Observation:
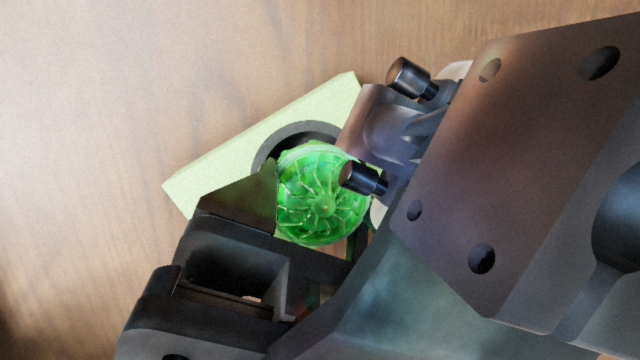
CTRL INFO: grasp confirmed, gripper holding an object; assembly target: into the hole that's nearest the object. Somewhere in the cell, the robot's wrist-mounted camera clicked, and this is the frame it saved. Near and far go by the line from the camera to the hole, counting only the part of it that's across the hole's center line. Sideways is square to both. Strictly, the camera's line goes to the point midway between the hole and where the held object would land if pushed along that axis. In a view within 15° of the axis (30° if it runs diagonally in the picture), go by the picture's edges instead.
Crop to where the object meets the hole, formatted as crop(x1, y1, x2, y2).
crop(190, 50, 400, 260)
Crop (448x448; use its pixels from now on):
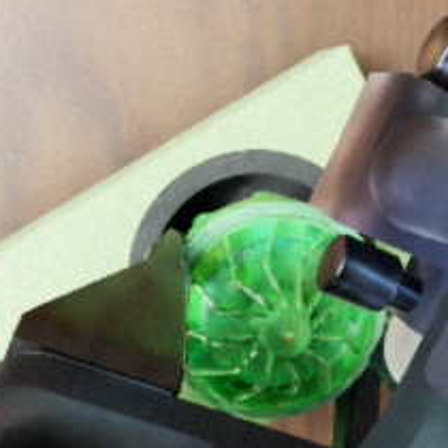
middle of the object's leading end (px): [262, 288]
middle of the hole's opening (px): [256, 276]
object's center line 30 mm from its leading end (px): [284, 328]
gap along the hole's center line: 0.002 m
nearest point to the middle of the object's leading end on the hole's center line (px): [257, 278]
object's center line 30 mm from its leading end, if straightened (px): [281, 329]
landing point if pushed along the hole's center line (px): [261, 286]

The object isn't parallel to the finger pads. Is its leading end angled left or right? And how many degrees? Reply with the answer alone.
0 degrees

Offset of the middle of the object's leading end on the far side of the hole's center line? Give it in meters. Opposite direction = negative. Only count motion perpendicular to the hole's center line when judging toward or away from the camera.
+0.003

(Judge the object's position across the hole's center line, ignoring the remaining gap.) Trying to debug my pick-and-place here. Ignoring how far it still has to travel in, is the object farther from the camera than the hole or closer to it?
Farther
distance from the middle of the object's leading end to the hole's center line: 0.003 m
